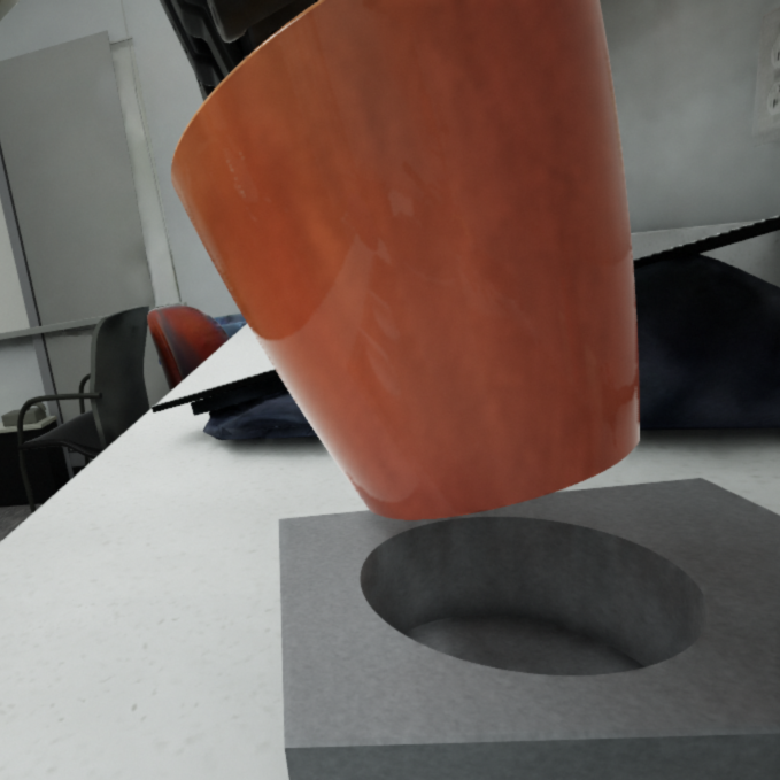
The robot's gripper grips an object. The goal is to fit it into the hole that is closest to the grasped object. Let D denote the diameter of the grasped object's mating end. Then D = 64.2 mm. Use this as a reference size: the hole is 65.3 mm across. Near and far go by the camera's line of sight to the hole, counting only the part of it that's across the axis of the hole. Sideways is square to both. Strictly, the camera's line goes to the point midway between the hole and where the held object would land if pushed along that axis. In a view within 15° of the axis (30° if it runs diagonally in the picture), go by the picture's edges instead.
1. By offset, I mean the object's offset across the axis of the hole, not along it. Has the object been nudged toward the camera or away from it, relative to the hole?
Toward it

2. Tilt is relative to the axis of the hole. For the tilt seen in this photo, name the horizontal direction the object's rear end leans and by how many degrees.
Left, 16°

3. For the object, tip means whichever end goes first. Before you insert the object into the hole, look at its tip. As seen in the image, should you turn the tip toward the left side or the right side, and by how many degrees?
The left side, 16 degrees

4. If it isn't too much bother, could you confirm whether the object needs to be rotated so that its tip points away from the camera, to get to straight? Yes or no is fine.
Yes

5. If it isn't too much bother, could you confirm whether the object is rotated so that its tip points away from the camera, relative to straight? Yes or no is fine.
No
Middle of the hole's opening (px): [511, 577]
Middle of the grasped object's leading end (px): [490, 473]
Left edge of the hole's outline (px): [362, 565]

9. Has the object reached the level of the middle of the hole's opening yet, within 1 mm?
No
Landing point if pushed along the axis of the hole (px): [494, 593]
